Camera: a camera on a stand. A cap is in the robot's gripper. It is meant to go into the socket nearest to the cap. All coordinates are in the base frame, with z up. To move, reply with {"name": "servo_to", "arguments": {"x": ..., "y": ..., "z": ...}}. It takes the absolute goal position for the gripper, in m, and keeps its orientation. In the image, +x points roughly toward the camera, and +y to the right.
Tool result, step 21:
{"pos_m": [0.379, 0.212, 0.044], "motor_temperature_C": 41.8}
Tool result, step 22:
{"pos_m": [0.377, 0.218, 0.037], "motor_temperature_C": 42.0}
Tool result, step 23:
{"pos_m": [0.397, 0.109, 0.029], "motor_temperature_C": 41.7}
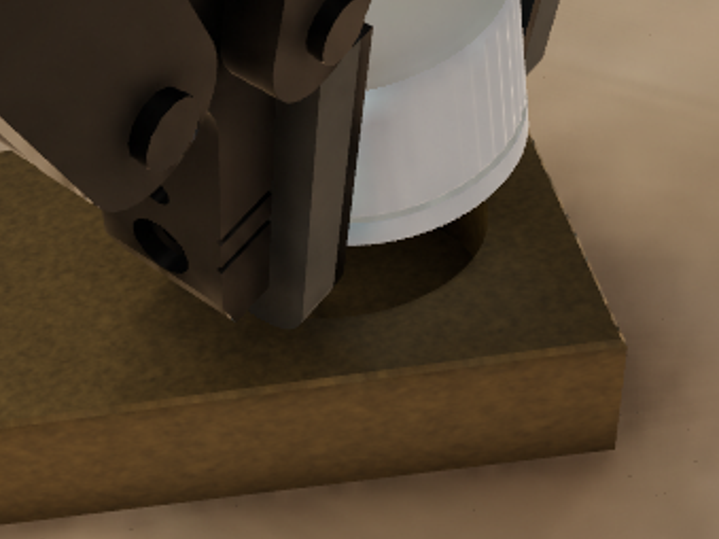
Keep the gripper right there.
{"name": "servo_to", "arguments": {"x": 0.397, "y": 0.109, "z": 0.029}}

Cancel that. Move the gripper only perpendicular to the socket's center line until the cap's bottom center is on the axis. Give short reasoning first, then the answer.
Now at [0.397, 0.109, 0.029]
Move by [-0.003, -0.004, 0.000]
x: 0.397 - 0.003 = 0.394
y: 0.109 - 0.004 = 0.105
z: 0.029 + 0.000 = 0.029
Answer: {"name": "servo_to", "arguments": {"x": 0.394, "y": 0.105, "z": 0.029}}

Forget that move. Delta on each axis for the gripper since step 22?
[0.020, -0.109, -0.008]

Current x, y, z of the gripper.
[0.397, 0.109, 0.029]
